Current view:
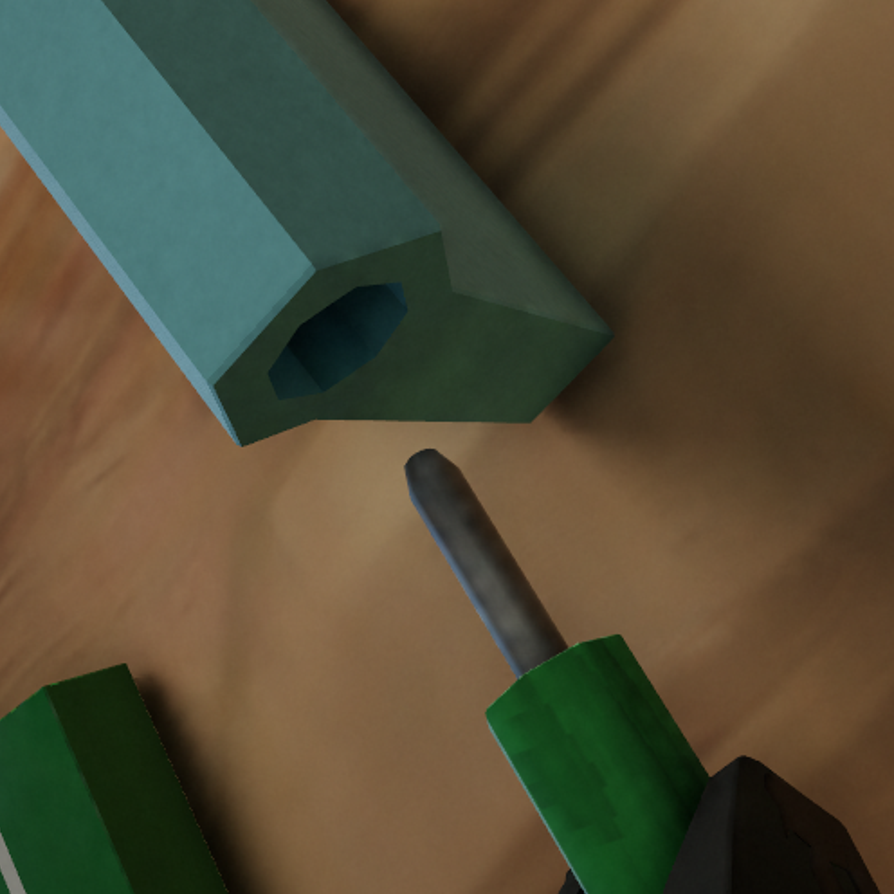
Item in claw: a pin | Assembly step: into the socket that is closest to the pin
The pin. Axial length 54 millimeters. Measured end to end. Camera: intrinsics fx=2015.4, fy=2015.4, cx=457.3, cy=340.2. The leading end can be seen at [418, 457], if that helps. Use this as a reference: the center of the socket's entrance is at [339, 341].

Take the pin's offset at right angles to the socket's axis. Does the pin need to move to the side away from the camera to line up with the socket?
No
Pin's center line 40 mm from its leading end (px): [658, 853]
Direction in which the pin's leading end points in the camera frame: [-0.49, -0.78, 0.40]
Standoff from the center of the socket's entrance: 9.0 mm
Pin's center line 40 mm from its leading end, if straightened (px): [704, 820]
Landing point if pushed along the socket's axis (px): [360, 383]
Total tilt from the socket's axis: 7°
